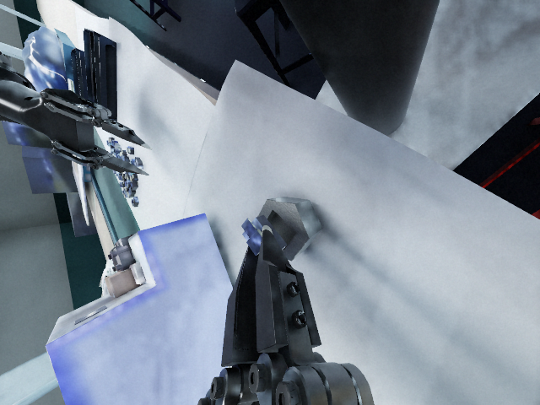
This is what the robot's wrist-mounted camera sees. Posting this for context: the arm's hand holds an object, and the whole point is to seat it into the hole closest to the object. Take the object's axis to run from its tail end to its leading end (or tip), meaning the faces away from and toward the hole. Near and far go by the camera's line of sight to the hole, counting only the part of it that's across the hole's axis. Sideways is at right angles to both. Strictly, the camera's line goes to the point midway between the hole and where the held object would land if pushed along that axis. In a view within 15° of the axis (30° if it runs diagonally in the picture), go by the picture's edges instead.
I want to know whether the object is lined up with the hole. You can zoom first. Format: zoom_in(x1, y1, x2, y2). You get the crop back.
zoom_in(210, 180, 310, 280)
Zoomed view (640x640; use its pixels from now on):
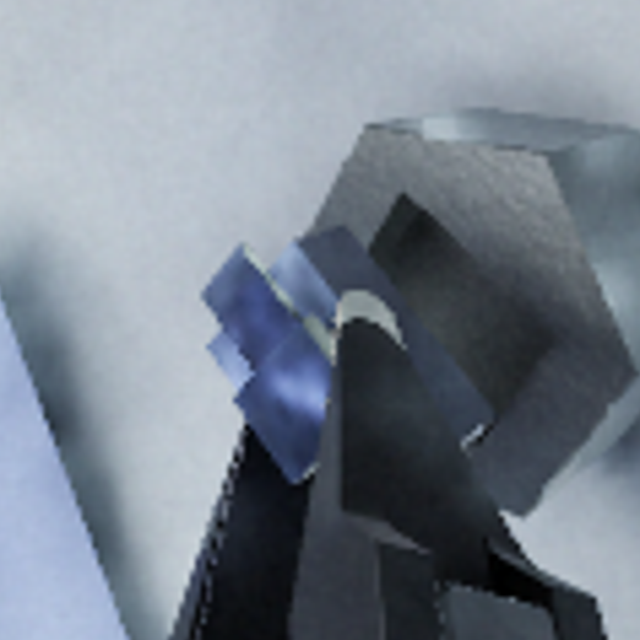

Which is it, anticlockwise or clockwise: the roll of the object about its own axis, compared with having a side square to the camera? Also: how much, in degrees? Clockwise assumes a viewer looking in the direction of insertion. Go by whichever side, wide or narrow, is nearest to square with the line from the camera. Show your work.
Across its leading end, its midline runs from (300, 277) to (443, 464)
Square to the camera, that would run from (318, 262) to (423, 477)
So it's rolled about 15° anticlockwise
Answer: 15 degrees anticlockwise

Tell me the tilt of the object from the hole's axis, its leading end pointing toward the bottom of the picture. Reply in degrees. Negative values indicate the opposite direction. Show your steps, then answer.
Leading end at (369, 367)
10 mm back along its center line: (312, 396)
If it were straight, that would be at (309, 395)
The difference has a component of 1.6 px toward the bottom of the picture
At about 9.94 px/mm, that's 1.6 / 9.94 = 0.2 mm
Its tail end leans asin(0.2 / 10) = 1° that way, so its leading end points toward the top of the picture
Answer: -1

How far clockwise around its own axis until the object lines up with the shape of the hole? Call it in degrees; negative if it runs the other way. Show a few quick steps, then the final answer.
Across its leading end, its midline runs from (300, 277) to (443, 464)
Matched to the hole, that would run from (292, 289) to (454, 452)
So it's rolled about 9° clockwise
Answer: -9

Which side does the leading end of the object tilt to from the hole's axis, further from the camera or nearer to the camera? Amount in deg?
1 degree further

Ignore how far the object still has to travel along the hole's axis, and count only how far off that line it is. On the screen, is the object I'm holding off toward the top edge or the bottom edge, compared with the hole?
bottom

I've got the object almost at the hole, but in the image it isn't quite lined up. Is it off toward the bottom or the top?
bottom

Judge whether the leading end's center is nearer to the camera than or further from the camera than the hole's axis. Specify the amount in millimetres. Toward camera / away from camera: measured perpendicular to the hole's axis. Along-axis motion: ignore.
2.2 mm nearer

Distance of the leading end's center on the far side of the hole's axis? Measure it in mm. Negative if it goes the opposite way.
-2.2

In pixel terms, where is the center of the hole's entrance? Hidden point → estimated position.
(439, 316)

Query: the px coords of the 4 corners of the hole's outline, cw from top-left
(401, 190), (560, 334), (478, 446), (336, 302)

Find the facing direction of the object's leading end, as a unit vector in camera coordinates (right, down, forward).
[0.57, -0.12, 0.81]

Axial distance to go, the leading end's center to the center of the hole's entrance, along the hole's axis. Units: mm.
18.3 mm

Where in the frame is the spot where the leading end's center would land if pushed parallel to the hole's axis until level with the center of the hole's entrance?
(458, 325)
